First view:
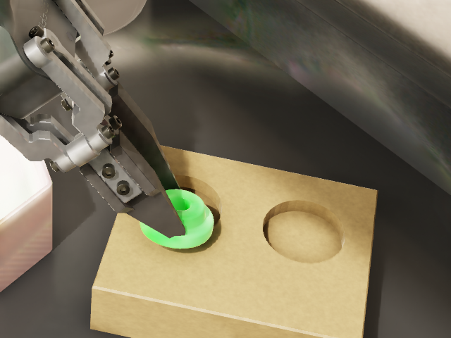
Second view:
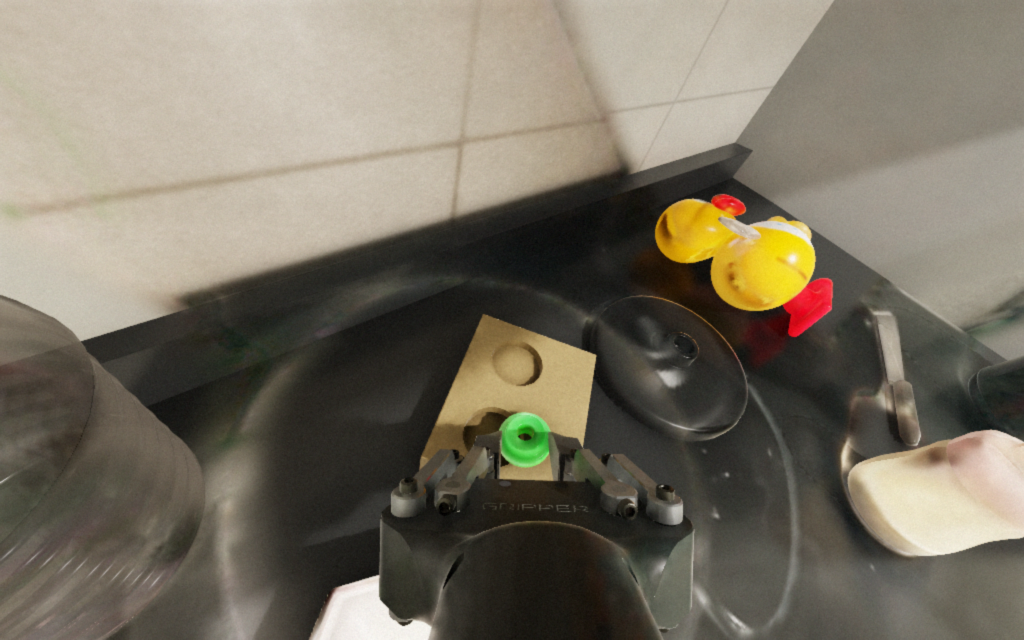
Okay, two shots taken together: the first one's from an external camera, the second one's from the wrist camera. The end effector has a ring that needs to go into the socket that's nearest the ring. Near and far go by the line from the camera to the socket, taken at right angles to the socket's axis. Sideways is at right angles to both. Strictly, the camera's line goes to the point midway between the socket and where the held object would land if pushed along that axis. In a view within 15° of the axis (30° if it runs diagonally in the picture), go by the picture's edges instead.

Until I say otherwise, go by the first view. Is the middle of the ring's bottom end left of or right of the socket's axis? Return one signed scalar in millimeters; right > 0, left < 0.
-1.0
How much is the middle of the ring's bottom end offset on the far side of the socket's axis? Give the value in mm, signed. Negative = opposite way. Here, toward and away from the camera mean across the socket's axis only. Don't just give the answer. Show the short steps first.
The first view: bottom at [176, 226], socket at [181, 205]
The second view: bottom at [524, 441], socket at [493, 435]
Let g be the gap along the axis, d the offset away from the first view's camera, and s the offset to the right in the first view
s ≈ -1.0 mm
In the first view it looks -10.0 mm out along the axis: 0.68 g + 0.73 d = -10.0
In the second view it looks 18.3 mm across the axis (right is positive): -0.97 d - 0.26 s = 18.3
Solving: g = 5.3 mm, d = -18.6 mm
Answer: -18.6
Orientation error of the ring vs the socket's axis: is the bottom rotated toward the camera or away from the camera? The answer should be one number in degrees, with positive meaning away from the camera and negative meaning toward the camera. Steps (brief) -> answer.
If it were straight, the ring would be seen about 42° from end-on
It's seen about 54° from end-on
Its upper end leans 54 - 42 = 12° away from the camera, so its bottom points toward the camera
Answer: -12
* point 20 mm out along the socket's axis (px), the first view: [184, 175]
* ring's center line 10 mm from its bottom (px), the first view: [178, 208]
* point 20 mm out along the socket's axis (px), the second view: [500, 422]
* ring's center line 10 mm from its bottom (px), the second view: [525, 434]
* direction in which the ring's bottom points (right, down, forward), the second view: [-0.01, 0.65, 0.76]
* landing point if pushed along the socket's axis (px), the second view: [522, 444]
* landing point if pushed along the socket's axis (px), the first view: [175, 234]
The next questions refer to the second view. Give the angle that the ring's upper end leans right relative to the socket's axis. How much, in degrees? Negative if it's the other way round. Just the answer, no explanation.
-12
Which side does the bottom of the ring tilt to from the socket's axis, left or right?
right
